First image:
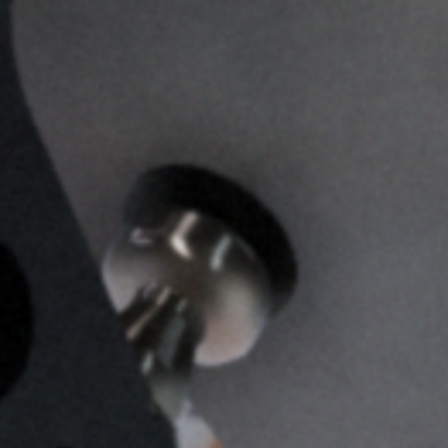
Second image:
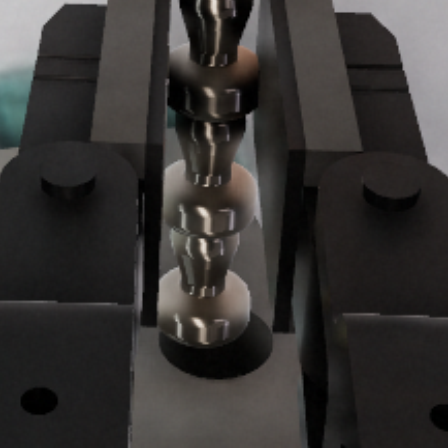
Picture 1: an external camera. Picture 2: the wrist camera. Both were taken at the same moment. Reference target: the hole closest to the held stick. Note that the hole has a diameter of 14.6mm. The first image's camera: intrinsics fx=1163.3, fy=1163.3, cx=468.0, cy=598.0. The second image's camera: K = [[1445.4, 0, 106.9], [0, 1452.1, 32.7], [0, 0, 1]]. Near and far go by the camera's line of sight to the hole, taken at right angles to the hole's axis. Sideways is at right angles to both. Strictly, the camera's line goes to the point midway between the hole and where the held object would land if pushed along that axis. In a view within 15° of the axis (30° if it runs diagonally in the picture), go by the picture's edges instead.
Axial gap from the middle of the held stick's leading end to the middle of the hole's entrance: 0.004 m

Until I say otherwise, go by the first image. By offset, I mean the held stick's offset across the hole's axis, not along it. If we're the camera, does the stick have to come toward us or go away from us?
away from us

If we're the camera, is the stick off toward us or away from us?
toward us
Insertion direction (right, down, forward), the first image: [0.28, -0.77, 0.57]
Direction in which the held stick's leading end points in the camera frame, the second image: [-0.01, 0.90, 0.44]
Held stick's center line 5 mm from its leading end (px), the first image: [176, 307]
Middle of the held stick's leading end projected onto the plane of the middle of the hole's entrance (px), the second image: [200, 347]
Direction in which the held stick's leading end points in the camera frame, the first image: [0.30, -0.80, 0.52]

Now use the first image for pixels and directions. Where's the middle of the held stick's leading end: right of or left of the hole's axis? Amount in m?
0.000 m

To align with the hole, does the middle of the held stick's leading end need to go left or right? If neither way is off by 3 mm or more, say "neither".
neither
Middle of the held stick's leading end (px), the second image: [200, 323]
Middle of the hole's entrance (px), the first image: [209, 248]

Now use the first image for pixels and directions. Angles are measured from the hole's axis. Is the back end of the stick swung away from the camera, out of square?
Yes

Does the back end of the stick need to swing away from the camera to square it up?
No
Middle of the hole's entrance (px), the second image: [215, 339]
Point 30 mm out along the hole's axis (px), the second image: [219, 141]
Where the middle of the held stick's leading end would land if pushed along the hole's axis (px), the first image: [225, 232]
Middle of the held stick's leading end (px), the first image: [204, 262]
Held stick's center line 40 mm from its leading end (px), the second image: [214, 35]

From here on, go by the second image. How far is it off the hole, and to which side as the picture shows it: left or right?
2 mm to the left

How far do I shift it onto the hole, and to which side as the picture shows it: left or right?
2 mm to the right

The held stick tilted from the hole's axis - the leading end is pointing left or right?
Left

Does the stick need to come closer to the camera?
No.

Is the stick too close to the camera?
Yes.
